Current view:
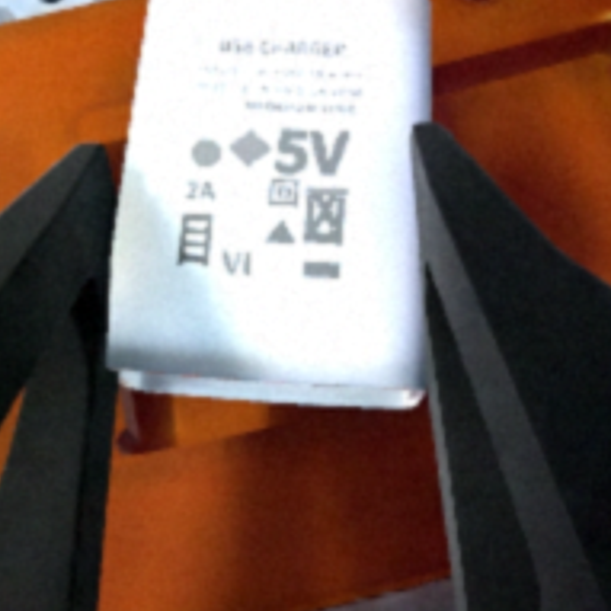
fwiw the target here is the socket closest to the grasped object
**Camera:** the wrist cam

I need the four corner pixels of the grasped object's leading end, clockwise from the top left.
(177, 52), (419, 61), (408, 408), (138, 390)

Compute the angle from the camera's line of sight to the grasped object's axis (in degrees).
15°

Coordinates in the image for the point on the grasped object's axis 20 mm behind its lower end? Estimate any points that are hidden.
(274, 175)

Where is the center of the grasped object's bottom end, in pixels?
(285, 222)

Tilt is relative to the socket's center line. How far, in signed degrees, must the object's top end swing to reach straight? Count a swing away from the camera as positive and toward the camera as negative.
+6°

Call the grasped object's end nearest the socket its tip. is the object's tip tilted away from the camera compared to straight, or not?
yes

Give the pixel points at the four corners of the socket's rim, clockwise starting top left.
(67, 149), (317, 93), (404, 395), (118, 459)

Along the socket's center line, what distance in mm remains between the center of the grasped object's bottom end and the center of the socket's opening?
15 mm

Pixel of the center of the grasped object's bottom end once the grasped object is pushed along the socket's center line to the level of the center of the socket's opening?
(290, 259)

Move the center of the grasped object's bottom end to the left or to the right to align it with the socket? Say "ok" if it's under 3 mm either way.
left

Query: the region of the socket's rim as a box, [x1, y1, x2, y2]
[67, 93, 404, 459]

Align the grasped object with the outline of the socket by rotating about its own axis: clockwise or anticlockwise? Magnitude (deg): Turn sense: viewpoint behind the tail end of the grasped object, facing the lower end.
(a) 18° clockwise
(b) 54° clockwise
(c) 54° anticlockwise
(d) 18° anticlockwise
d

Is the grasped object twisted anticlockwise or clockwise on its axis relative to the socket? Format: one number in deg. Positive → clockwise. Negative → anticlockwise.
18
